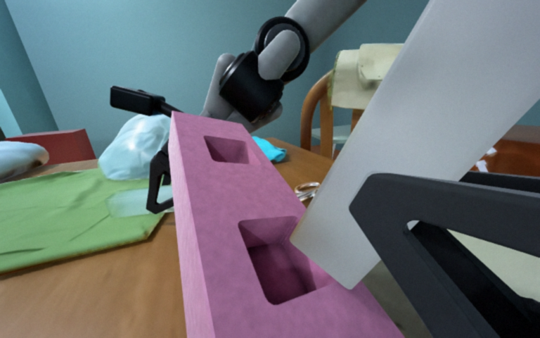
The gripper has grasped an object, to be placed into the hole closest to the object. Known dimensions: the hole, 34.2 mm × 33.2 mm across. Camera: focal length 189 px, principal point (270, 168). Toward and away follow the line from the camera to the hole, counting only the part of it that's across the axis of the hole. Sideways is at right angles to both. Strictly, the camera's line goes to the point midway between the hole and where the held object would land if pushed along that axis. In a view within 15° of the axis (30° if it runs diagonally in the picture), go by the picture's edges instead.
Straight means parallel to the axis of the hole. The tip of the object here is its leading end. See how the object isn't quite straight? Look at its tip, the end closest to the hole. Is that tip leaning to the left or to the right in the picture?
Right
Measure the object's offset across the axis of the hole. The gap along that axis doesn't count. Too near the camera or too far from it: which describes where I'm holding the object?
Too far from it.
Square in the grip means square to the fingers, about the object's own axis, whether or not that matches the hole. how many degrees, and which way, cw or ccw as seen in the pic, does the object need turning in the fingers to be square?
11° cw
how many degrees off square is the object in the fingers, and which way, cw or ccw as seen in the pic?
11° ccw
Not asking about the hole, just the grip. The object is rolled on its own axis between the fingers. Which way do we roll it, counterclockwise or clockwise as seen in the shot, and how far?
Clockwise, 11°
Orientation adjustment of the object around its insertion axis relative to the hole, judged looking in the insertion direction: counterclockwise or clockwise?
clockwise
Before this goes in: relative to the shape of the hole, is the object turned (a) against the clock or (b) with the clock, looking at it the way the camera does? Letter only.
a
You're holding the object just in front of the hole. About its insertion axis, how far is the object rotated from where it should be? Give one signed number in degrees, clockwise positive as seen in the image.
-27°
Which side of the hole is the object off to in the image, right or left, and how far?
Right, 12.2 mm
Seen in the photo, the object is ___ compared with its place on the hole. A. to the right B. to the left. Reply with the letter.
A
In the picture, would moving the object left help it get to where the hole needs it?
Yes
